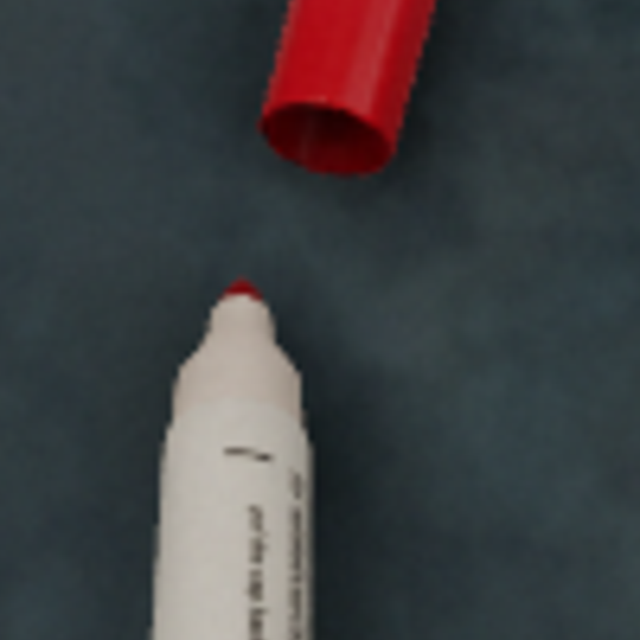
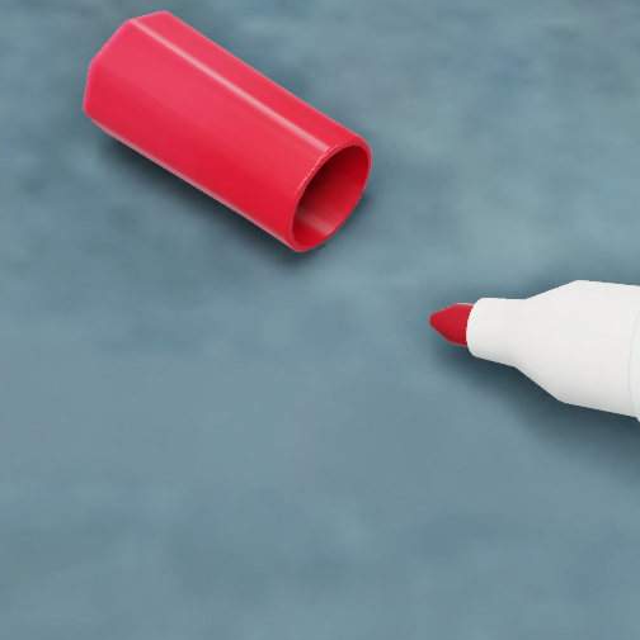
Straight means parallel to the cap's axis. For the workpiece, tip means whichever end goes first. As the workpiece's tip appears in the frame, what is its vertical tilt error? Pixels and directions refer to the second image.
Tip tilted down
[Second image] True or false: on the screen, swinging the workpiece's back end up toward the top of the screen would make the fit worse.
True
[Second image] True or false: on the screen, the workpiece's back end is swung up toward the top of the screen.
True
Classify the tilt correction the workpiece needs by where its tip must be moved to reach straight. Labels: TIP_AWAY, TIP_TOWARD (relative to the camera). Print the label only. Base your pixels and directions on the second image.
TIP_TOWARD
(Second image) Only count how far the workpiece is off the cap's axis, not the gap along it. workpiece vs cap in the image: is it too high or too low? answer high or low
low
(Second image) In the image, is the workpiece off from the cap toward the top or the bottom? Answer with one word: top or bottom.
bottom
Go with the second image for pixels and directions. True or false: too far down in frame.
True
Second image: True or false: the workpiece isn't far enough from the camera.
True
